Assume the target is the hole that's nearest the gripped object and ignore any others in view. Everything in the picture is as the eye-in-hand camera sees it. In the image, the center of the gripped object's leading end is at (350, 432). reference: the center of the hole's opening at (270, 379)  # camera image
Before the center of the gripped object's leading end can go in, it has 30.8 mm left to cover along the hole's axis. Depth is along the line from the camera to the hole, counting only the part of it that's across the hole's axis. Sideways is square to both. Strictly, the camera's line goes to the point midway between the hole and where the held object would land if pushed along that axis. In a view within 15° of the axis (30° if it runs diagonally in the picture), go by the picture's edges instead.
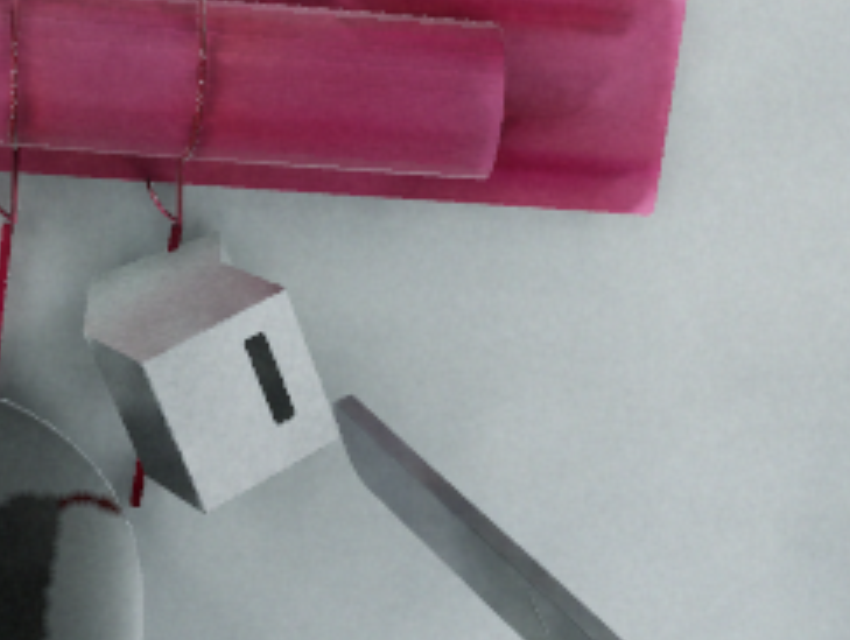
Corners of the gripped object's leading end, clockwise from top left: (327, 401), (347, 392), (372, 463), (353, 472)
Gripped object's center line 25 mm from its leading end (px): (412, 489)
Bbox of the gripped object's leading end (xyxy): [327, 392, 372, 472]
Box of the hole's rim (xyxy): [242, 330, 297, 427]
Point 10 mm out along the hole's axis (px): (297, 392)
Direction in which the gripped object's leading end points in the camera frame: [-0.44, -0.34, 0.83]
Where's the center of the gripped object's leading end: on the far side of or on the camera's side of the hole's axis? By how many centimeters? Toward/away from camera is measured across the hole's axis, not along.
0.09 cm to the camera's side
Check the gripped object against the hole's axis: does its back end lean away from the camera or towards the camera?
Towards
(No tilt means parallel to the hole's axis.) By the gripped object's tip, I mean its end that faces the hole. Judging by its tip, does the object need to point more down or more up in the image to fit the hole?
down
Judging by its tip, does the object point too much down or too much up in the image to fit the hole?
up
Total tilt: 9.0°
